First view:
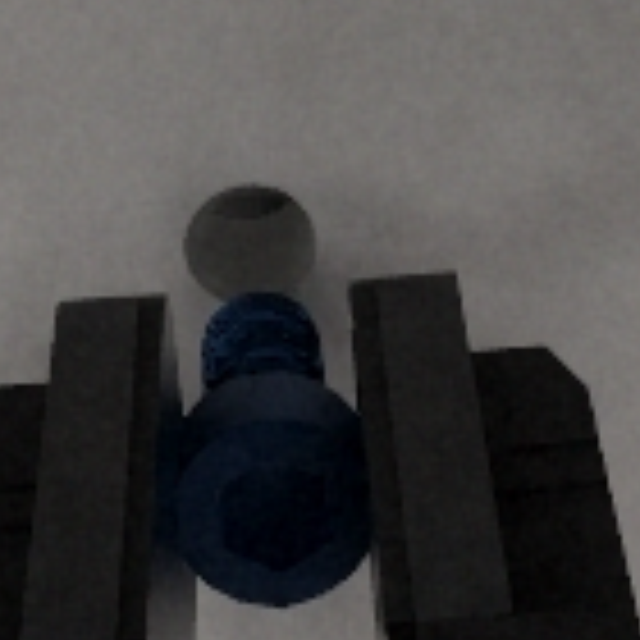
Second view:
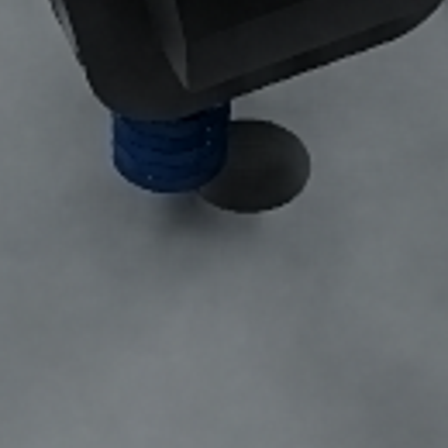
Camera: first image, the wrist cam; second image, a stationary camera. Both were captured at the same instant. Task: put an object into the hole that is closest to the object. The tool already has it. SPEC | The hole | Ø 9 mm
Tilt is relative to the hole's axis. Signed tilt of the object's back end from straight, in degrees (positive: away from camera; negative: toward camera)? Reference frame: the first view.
-5°
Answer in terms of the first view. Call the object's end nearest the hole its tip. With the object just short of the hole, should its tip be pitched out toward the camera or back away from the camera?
Out toward the camera
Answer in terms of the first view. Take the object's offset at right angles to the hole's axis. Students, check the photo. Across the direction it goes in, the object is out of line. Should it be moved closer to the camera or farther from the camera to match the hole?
Closer
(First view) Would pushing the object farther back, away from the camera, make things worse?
Yes
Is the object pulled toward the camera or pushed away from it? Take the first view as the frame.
pushed
